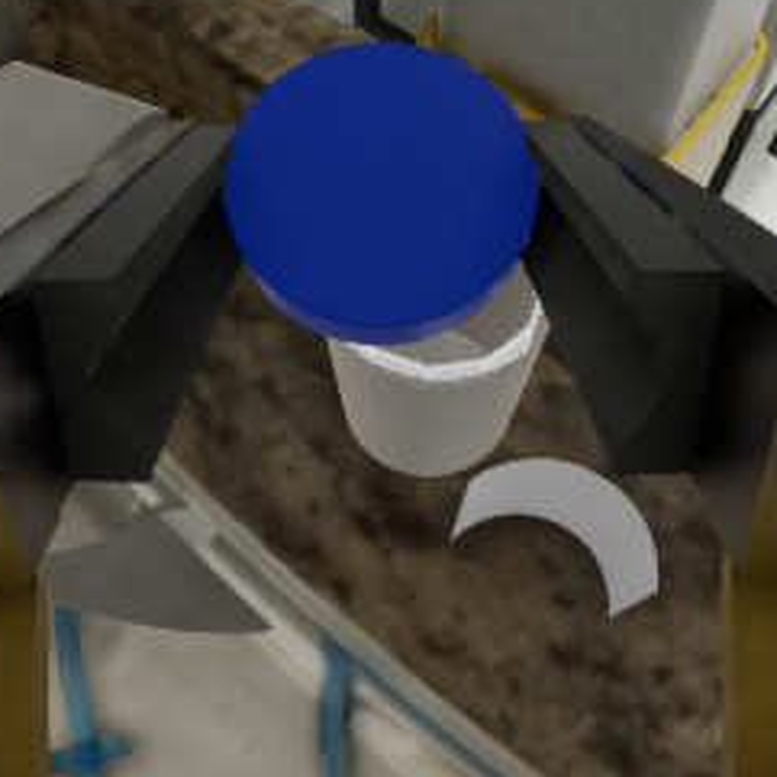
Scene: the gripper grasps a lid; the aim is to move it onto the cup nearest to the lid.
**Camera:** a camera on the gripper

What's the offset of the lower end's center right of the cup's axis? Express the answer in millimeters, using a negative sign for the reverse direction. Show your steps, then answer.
Lower end at x=381, y=200, cup at x=438, y=272
Gap along the axis ≈ 22.0 mm
Pushed straight on, it lands at x=383, y=277
Its miss has a component of 54.9 px left
Scale that way ≈ 5.69 px/mm
Offset = 54.9 / 5.69 = 9.6 mm
Final answer: -9.6

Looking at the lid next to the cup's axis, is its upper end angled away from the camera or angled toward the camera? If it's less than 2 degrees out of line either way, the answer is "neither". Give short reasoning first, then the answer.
If it were straight, the lid would be seen about 38° from end-on
It's seen about 23° from end-on
Its upper end leans 38 - 23 = 15° toward the camera, so its lower end points away from the camera
Final answer: toward

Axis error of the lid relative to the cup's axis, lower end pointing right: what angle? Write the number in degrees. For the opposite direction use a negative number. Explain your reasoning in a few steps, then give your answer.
Lower end at x=381, y=200
10 mm back along its center line: x=381, y=173
If it were straight, that would be at x=381, y=157
The difference has a component of 1.0 px right
At about 7.0 px/mm, that's 1.0 / 7.0 = 0.1 mm
Its upper end leans asin(0.1 / 10) = 1° that way, so its lower end points left
Final answer: -1
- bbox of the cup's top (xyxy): [328, 186, 548, 371]
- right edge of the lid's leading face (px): x=529, y=206
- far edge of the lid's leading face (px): x=388, y=74
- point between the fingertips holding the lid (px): x=380, y=179
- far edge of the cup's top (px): x=439, y=185
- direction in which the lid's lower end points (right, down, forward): [-0.03, 0.26, 0.97]
